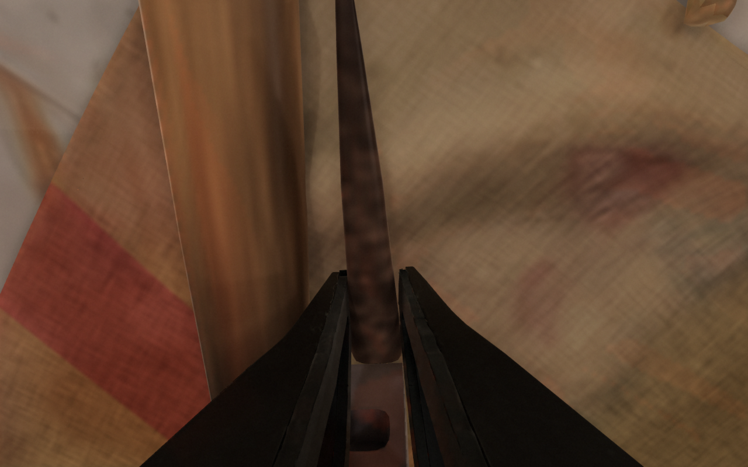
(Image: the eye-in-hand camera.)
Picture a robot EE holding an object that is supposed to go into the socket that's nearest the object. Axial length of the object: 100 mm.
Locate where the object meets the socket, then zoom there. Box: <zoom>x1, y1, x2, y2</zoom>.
<zoom>220, 97, 590, 467</zoom>
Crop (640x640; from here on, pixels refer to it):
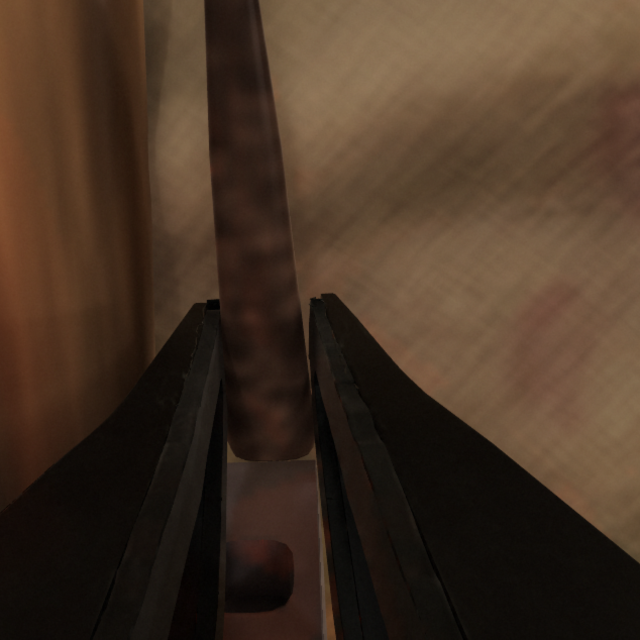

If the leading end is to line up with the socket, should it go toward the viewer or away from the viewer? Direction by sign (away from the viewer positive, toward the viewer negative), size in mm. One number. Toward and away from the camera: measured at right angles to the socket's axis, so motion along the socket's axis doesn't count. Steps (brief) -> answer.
Leading end at [272, 432], socket at [248, 573]
Gap along the axis ≈ 33.9 mm
Pushed straight in, it lands at [286, 576]
Its miss has a component of 8.2 px toward the viewer
Scale that way ≈ 4.11 px/mm
Offset = 8.2 / 4.11 = 2.0 mm
Answer: 2.0

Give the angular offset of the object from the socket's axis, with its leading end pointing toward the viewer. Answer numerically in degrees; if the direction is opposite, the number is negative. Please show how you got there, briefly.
If it were straight, the object would be seen about 56° from end-on
It's seen about 48° from end-on
Its rear end leans 56 - 48 = 8° toward the viewer, so its leading end points away from the viewer
Answer: -8

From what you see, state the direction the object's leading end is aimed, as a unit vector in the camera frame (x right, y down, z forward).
[0.08, 0.92, 0.37]

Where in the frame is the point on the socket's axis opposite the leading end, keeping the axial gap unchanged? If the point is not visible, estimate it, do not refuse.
[231, 431]
